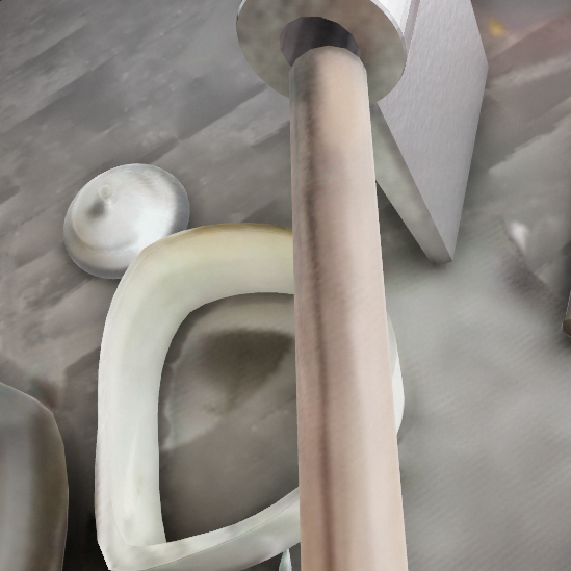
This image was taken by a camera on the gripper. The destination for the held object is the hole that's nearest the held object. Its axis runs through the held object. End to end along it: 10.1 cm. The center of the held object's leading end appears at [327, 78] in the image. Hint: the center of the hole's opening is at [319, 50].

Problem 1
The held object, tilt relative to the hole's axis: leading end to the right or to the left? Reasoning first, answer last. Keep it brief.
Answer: Leading end at [327, 78]
50 mm back along its center line: [344, 400]
If it were straight, that would be at [240, 407]
The difference has a component of 94.7 px to the right
At about 8.45 px/mm, that's 94.7 / 8.45 = 11.2 mm
Its tail end leans asin(11.2 / 50) = 13° that way, so its leading end points to the left
So: Left
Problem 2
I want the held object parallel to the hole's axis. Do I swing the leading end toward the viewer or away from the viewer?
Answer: Toward
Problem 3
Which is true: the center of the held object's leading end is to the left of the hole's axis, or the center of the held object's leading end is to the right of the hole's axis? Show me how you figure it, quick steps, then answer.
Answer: Leading end at [327, 78], hole at [319, 50]
Gap along the axis ≈ 4.4 mm
Pushed straight in, it lands at [334, 53]
Its miss has a component of 14.5 px to the right
Scale that way ≈ 7.01 px/mm
Offset = 14.5 / 7.01 = 2.1 mm
So: Right
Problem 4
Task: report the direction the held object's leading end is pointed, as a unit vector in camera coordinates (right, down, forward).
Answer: [-0.04, -0.91, 0.40]
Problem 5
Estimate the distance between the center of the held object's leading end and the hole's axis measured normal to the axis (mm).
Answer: 2.1
